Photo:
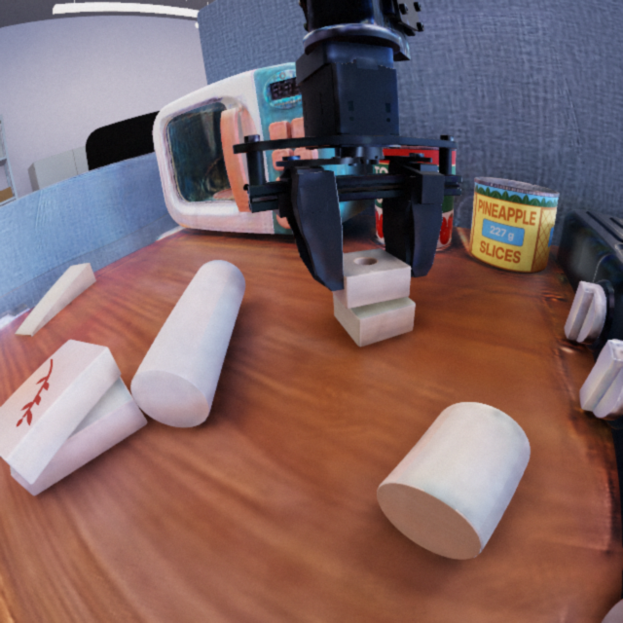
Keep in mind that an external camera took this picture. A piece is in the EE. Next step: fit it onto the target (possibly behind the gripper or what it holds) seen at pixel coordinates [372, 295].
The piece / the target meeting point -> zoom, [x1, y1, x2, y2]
[280, 240, 460, 420]
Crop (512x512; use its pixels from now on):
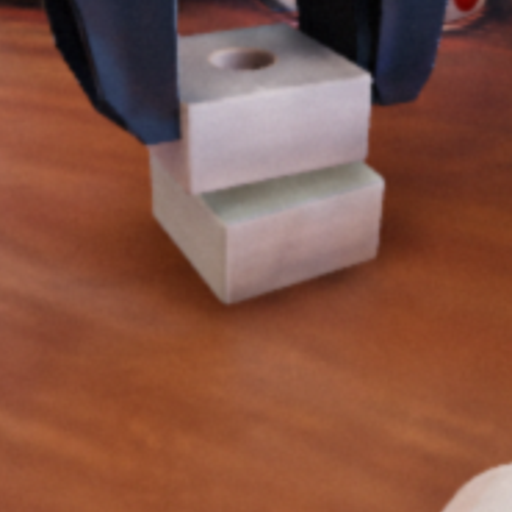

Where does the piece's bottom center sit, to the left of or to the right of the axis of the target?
left

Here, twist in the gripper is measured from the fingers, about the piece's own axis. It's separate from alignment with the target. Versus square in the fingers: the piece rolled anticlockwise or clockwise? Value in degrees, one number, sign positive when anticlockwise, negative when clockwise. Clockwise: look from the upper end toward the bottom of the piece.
-1

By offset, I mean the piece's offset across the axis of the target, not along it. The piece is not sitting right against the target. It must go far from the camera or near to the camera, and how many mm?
Near to the camera, by 1.7 mm.

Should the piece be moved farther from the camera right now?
No

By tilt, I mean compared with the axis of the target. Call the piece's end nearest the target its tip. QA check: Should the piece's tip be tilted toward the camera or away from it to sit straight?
The tip should be tilted 3° away from the camera.

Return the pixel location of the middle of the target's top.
(262, 158)

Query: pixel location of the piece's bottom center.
(242, 141)

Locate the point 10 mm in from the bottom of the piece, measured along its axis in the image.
(242, 84)

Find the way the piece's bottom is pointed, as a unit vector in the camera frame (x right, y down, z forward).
[0.07, 0.88, 0.47]

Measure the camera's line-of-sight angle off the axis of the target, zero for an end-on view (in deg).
61 degrees

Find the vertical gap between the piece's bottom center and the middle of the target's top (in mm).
2.2 mm

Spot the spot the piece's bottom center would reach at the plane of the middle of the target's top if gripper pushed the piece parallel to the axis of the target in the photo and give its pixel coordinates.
(242, 152)
